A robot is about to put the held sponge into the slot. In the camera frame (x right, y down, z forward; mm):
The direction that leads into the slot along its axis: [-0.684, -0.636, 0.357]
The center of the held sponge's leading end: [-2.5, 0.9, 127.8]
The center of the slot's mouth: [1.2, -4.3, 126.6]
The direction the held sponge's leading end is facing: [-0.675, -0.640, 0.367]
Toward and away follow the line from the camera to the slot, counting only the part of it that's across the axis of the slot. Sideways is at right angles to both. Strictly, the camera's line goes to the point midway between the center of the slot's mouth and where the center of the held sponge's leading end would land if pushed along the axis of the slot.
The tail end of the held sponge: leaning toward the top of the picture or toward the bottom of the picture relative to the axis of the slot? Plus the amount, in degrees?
0 degrees

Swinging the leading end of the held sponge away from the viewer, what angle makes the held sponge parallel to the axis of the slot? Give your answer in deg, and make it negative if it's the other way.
-1

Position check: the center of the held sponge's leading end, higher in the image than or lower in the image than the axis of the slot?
Lower
